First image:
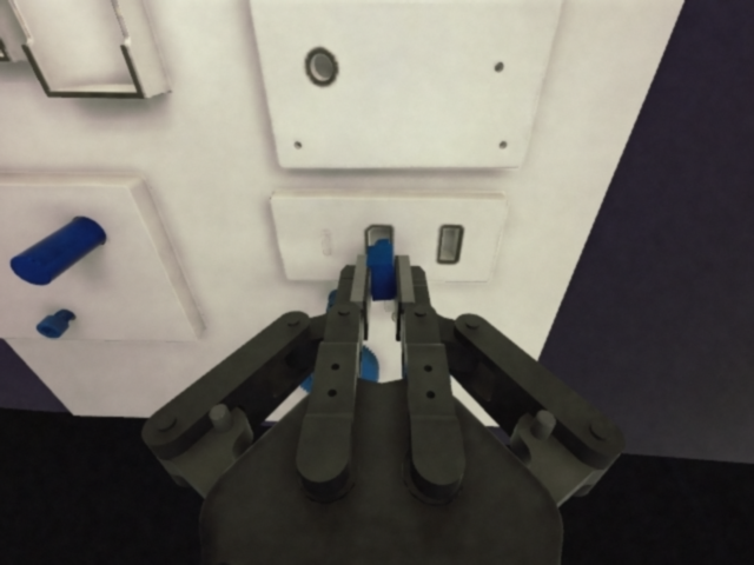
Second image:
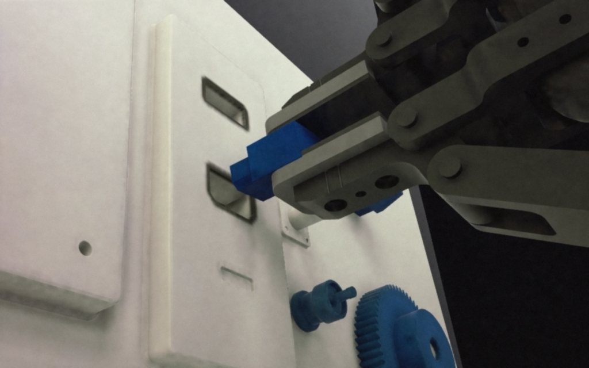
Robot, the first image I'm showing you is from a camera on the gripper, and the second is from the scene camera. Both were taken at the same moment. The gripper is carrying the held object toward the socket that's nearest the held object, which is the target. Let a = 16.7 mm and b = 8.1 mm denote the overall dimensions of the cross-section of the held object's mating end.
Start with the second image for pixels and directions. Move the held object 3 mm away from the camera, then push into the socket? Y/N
No. That move goes the wrong way. Turn the held object 6.6 degrees clockwise, as seen from its back end. Shift the held object 3 mm towards the camera. Then push it straight in.

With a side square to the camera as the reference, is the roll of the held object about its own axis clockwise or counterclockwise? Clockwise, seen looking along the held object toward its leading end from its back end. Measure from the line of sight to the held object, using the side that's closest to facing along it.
clockwise

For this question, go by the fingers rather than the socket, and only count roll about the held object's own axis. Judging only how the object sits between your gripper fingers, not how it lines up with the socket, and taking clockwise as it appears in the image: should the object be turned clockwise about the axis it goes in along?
Yes

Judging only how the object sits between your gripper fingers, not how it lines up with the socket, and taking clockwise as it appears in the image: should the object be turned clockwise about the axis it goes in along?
Yes
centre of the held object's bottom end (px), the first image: (383, 252)
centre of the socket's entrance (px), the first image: (379, 244)
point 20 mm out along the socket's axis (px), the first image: (377, 265)
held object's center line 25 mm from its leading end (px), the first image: (382, 281)
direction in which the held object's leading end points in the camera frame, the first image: [0.04, -0.61, 0.79]
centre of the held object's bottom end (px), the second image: (248, 185)
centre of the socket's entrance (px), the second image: (232, 195)
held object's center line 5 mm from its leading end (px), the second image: (261, 178)
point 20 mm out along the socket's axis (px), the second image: (284, 168)
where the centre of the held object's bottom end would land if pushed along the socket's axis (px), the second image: (236, 191)
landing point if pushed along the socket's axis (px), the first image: (383, 248)
